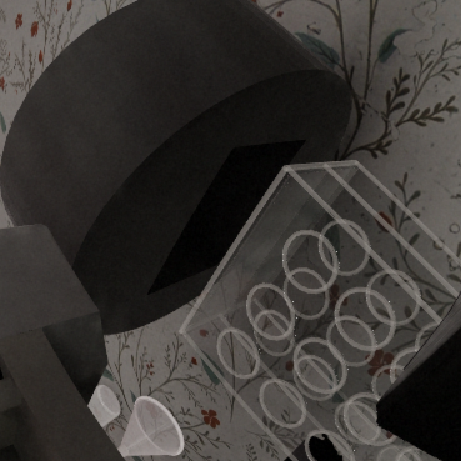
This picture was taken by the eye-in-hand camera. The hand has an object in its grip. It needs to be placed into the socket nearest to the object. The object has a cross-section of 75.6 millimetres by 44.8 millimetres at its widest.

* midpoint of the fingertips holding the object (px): (385, 380)

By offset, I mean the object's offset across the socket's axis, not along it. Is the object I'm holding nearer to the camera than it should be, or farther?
It's nearer than it should be.

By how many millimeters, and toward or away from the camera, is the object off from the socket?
19.1 mm toward the camera.
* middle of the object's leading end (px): (264, 246)
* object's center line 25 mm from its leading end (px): (313, 299)

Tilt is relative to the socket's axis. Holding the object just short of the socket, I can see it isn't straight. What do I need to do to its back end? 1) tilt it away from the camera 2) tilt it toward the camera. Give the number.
1
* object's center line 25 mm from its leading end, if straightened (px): (314, 299)
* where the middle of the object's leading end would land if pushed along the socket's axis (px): (219, 196)
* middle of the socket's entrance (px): (223, 217)
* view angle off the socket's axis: 70 deg

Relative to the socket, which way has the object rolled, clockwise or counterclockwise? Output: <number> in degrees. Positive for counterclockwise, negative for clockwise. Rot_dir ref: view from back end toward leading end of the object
-1
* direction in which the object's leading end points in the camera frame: [-0.69, -0.69, 0.22]
